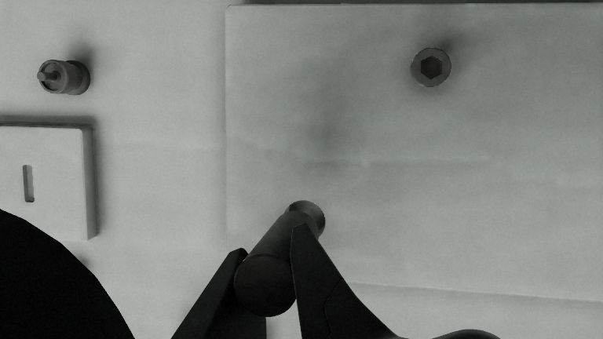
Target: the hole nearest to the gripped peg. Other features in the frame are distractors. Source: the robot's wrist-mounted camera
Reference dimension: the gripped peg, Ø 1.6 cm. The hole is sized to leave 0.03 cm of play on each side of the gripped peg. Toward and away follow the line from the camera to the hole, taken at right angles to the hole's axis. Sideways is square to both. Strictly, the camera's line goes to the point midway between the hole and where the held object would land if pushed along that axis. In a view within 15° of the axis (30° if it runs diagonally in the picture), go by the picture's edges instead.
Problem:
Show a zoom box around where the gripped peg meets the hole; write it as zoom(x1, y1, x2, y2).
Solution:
zoom(230, 160, 390, 320)
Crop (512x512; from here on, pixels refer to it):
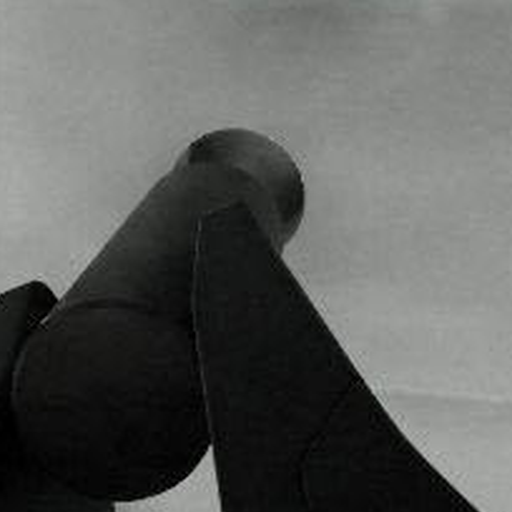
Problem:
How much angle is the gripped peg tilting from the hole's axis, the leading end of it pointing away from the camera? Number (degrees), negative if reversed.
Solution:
1
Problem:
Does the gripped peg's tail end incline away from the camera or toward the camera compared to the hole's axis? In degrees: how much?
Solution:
Toward, 1°
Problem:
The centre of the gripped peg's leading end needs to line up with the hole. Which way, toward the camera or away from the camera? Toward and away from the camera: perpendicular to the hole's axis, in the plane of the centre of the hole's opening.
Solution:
Away
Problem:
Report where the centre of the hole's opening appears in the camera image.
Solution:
[236, 196]
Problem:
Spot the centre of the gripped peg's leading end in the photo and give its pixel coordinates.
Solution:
[210, 234]
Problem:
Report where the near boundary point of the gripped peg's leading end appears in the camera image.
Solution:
[245, 170]
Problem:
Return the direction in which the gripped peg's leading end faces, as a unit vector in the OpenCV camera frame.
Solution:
[0.14, -0.13, 0.98]
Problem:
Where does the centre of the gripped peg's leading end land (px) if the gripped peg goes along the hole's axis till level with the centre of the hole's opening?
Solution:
[241, 178]
